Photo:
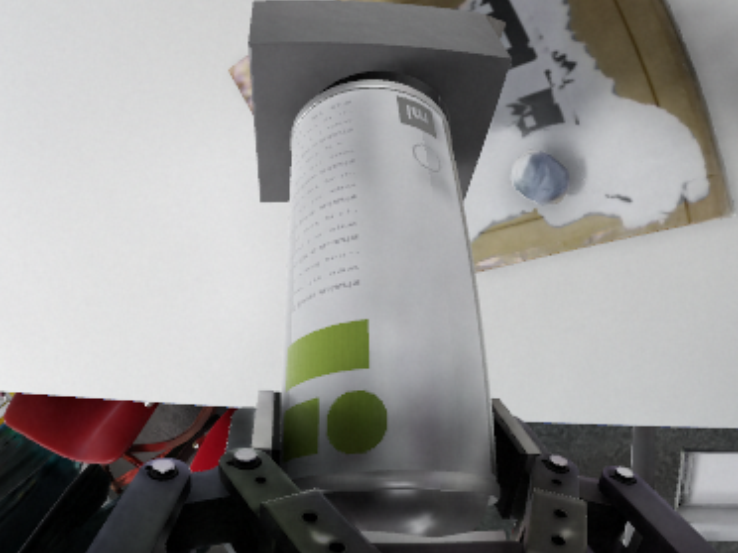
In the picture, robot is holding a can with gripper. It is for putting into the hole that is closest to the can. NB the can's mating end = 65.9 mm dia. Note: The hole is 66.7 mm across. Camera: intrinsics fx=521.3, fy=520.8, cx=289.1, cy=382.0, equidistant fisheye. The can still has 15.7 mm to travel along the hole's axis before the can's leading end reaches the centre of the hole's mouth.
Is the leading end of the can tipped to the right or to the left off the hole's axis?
right
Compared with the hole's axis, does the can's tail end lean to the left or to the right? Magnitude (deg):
3° left
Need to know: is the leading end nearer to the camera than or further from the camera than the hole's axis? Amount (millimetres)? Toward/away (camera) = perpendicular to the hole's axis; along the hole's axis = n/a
8.2 mm nearer
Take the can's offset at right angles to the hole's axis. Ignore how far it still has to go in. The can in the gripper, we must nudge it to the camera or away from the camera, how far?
Away from the camera, 8.2 mm.
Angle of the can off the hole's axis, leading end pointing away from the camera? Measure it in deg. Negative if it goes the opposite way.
-3
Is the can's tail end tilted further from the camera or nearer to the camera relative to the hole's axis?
further
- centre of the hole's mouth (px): [376, 132]
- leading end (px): [370, 142]
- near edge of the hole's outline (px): [364, 72]
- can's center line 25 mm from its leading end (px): [374, 185]
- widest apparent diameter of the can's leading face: 159 px
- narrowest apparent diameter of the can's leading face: 113 px
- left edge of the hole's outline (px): [303, 145]
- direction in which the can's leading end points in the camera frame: [0.04, -0.94, 0.35]
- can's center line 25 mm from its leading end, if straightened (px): [377, 182]
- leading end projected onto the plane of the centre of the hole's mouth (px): [366, 120]
